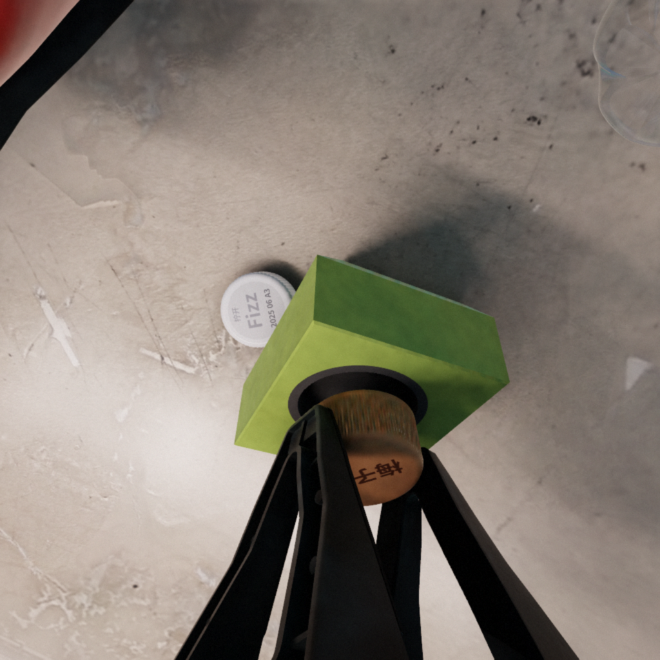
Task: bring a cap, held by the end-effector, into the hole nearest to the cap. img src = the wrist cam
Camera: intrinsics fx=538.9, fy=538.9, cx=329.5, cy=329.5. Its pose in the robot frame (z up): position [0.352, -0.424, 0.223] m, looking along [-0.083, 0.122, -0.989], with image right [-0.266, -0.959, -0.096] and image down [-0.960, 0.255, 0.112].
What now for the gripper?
Swing the cap's rear end 4° to the left and 8° further from the camera, pivoting on its leading end. Then guide it straight in.
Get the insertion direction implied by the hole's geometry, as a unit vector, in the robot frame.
[0.66, -0.13, -0.74]
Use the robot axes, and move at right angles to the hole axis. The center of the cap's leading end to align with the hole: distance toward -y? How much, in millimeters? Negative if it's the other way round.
-0.2
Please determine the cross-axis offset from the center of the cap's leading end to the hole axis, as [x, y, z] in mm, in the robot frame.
[0.5, 0.2, 0.4]
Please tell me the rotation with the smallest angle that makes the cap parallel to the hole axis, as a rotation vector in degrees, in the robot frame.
[-5, -7, -3]
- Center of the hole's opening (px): (357, 407)
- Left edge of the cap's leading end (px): (303, 431)
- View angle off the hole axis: 57°
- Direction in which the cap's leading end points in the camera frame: [-0.05, -0.65, 0.76]
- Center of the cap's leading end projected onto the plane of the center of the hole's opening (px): (358, 409)
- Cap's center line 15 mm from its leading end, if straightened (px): (359, 480)
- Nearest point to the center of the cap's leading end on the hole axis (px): (357, 426)
